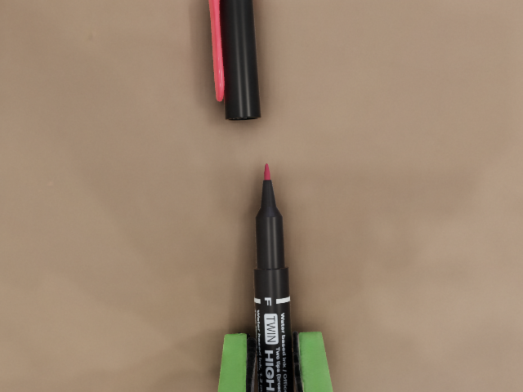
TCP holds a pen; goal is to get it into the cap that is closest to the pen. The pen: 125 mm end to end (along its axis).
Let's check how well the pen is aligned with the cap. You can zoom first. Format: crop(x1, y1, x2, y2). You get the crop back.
crop(180, 50, 350, 220)
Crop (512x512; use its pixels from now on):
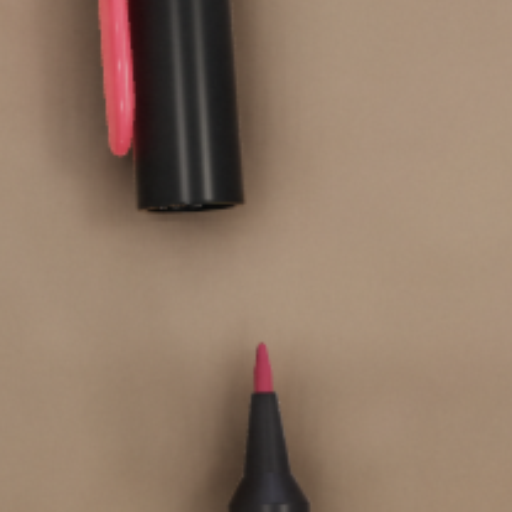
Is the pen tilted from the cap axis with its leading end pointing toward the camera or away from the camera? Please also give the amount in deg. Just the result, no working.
away, 6°
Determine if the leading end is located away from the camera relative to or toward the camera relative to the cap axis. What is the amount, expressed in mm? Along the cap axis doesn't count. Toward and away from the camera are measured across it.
Can't tell exactly from this view: somewhere between 6.0 mm toward and 8.0 mm away. I'd look again from closer, or from another side.
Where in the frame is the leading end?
(261, 342)
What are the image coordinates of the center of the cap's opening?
(191, 208)
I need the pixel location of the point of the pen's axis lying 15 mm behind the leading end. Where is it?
(267, 491)
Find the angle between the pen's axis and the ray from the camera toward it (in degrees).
85°
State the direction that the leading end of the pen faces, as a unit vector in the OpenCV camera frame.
[-0.04, -1.00, 0.03]
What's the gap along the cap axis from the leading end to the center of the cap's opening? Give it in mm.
13.6 mm
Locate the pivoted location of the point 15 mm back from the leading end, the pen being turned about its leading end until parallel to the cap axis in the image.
(270, 490)
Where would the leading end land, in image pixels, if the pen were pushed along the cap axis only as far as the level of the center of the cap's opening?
(253, 206)
